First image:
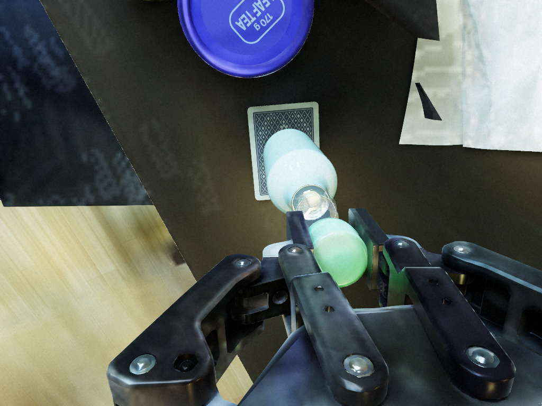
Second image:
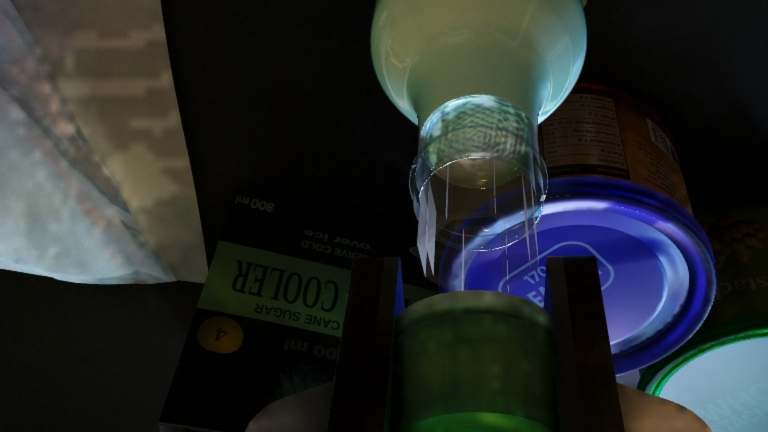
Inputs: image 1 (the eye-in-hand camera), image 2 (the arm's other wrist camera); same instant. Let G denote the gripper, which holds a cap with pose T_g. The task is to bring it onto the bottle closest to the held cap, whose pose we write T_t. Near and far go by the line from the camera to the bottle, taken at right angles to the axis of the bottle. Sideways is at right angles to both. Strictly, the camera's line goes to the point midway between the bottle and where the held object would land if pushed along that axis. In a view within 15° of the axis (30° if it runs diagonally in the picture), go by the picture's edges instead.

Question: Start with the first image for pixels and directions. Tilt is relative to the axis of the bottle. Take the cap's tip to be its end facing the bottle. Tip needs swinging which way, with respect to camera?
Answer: Toward the camera.
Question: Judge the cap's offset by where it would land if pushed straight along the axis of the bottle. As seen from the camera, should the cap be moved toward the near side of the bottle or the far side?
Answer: near
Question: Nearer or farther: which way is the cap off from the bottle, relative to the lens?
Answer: Farther
